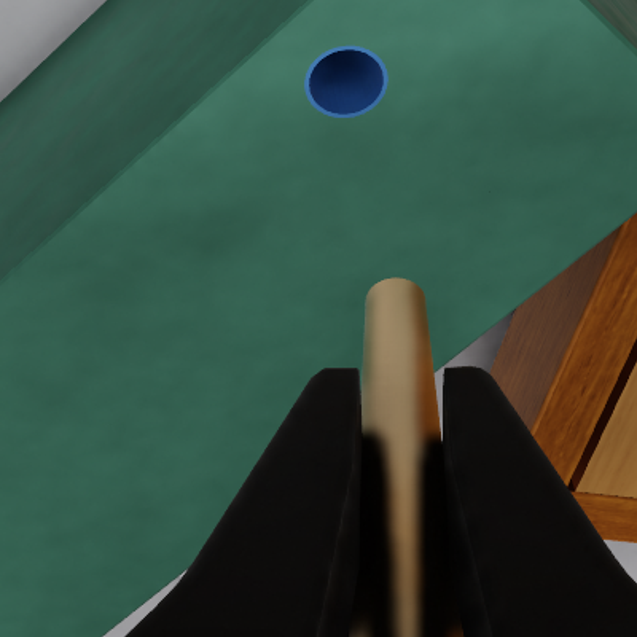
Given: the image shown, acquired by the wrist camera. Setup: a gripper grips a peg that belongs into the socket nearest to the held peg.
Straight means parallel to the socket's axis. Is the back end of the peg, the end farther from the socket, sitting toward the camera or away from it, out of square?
Toward the camera
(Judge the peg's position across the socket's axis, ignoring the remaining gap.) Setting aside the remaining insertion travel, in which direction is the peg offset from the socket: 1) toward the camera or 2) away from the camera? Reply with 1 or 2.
2
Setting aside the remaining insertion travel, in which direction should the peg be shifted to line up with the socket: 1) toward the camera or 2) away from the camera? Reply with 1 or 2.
1
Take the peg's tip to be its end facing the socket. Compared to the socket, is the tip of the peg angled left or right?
Right.
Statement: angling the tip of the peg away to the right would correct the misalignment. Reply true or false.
false
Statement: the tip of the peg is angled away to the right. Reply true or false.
true
